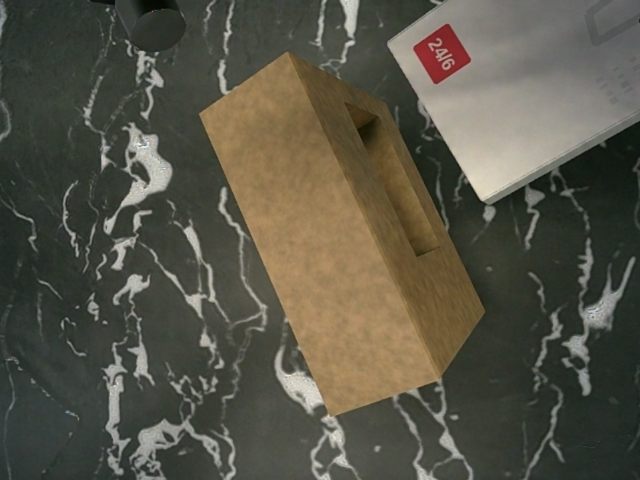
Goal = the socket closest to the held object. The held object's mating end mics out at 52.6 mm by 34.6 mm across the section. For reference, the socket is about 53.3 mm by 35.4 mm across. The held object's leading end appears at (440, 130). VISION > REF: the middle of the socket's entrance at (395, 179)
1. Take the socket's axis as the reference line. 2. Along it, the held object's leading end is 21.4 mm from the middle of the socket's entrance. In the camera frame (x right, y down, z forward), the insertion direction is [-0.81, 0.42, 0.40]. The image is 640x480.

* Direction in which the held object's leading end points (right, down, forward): [-0.81, 0.49, 0.32]
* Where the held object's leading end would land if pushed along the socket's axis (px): (380, 163)
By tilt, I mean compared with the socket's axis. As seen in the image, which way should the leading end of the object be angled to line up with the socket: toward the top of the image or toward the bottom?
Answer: top
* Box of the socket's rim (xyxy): [343, 100, 441, 257]
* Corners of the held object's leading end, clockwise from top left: (385, 41), (408, 73), (488, 206), (481, 202)
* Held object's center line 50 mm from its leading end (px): (601, 28)
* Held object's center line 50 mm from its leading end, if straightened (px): (611, 36)
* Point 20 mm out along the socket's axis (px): (450, 150)
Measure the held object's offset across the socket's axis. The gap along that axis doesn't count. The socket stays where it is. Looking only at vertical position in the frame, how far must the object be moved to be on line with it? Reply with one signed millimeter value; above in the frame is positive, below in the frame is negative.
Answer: -7.0 mm
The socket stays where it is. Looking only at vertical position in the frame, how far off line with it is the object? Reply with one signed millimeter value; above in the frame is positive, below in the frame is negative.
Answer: +7.0 mm
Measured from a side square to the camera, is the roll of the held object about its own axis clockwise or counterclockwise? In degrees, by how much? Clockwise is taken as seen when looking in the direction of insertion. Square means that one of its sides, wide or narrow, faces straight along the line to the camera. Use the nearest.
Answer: Clockwise, 12 deg
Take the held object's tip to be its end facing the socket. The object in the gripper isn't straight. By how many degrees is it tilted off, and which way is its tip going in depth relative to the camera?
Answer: 5°, tip toward the camera
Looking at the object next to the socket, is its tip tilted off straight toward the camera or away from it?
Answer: Its tip is tilted off toward the camera.
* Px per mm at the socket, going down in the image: 3.0
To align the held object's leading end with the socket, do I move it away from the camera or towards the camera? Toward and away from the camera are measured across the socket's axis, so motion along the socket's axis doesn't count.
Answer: Away
